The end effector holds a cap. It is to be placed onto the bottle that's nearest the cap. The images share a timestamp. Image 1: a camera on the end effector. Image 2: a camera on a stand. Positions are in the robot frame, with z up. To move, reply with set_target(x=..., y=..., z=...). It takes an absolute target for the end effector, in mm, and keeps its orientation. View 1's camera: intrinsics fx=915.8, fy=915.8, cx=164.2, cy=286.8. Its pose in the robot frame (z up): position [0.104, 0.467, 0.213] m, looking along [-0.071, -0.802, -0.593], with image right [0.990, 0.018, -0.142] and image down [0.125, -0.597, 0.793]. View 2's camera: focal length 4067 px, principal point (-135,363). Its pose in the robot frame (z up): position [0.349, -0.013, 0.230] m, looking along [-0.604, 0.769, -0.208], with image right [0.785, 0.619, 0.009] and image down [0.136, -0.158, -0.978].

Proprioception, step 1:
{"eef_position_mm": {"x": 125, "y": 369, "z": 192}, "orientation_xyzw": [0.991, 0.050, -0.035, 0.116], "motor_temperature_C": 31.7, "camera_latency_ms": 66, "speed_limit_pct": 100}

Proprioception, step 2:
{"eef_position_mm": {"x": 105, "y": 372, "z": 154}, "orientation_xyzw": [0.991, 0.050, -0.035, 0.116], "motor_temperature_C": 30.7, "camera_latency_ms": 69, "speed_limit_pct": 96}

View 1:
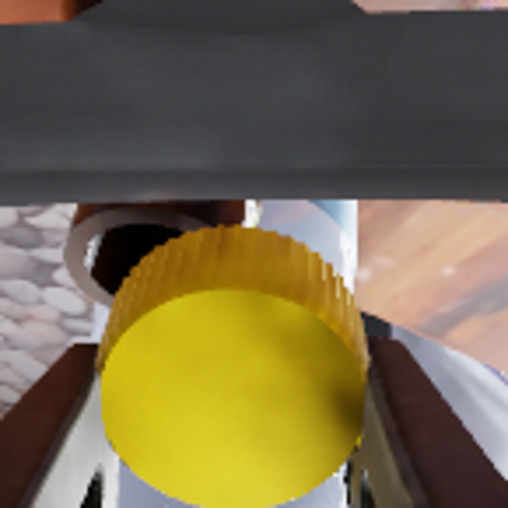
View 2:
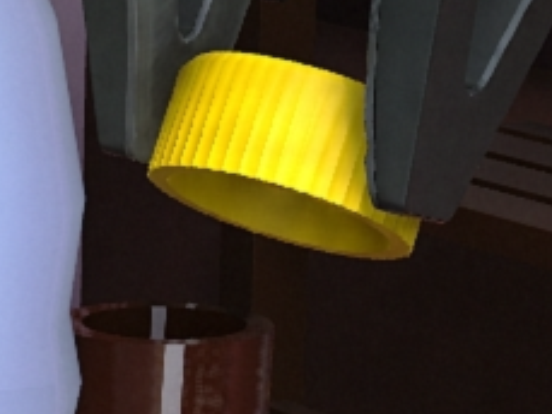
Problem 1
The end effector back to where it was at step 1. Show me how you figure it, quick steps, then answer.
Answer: Now at {"x": 105, "y": 372, "z": 154}
Move by {"x": 20, "y": -3, "z": 38}
x: 105 + 20 = 125
y: 372 - 3 = 369
z: 154 + 38 = 192
Answer: set_target(x=125, y=369, z=192)

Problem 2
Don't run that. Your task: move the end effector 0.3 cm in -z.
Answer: set_target(x=105, y=372, z=151)
